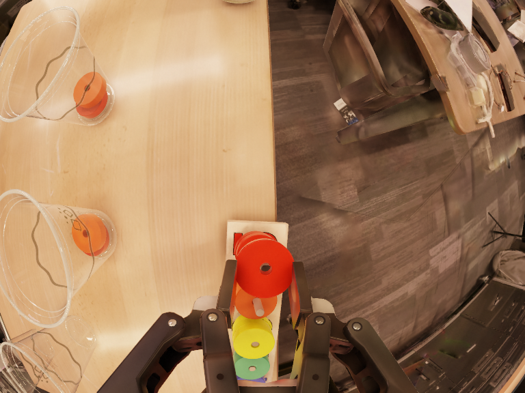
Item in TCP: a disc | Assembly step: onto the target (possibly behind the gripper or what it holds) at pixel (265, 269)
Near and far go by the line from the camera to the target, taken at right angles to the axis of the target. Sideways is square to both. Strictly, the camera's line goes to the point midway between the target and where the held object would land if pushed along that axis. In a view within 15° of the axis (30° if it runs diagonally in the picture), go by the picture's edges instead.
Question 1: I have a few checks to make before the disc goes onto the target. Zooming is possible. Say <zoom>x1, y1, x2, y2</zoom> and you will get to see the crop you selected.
<zoom>210, 210, 310, 310</zoom>
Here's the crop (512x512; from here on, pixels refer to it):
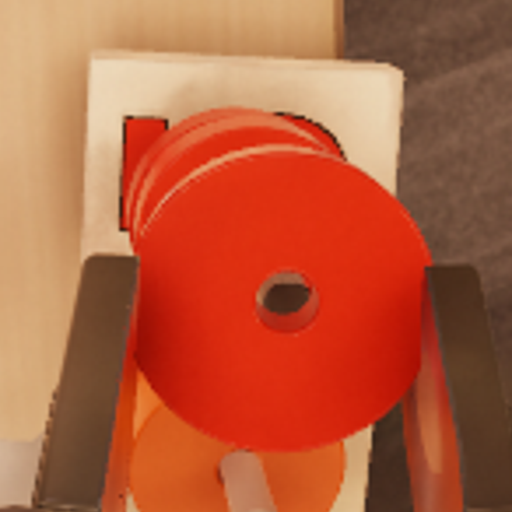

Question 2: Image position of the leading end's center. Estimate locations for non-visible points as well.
(278, 289)

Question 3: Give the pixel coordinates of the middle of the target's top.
(287, 305)

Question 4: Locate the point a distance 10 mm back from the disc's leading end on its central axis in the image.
(282, 307)

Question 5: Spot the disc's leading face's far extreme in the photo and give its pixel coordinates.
(335, 416)

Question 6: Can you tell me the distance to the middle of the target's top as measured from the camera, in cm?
16.0 cm

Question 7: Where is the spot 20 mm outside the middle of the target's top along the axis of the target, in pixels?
(313, 361)

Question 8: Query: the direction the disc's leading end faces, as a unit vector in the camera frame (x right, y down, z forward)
[-0.04, 0.10, 0.99]

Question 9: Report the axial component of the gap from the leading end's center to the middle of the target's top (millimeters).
8.4 mm

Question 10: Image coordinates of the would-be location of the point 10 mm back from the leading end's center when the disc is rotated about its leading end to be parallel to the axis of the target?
(290, 317)

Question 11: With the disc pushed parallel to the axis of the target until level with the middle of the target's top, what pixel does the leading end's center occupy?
(269, 269)

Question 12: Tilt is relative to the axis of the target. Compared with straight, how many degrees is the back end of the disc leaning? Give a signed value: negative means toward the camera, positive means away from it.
-9°

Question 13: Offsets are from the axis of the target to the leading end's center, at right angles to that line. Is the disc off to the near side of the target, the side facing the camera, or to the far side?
near

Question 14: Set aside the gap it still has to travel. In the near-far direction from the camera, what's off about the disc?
It's too near the camera.
